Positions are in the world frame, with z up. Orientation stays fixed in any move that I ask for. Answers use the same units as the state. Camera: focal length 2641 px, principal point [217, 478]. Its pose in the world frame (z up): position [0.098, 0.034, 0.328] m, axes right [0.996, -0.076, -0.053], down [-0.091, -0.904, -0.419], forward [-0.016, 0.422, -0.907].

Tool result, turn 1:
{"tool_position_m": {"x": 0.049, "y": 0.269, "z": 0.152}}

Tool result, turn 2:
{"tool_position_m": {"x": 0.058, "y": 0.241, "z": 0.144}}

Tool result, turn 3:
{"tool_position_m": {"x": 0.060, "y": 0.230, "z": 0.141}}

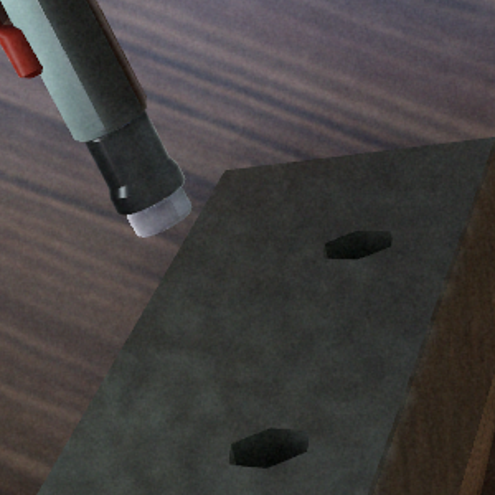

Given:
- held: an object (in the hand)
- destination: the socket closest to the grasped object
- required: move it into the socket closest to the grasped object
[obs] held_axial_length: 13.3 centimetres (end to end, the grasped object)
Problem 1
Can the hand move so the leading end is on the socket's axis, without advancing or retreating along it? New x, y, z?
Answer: {"x": 0.065, "y": 0.229, "z": 0.143}
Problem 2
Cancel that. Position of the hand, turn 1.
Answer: {"x": 0.049, "y": 0.269, "z": 0.152}
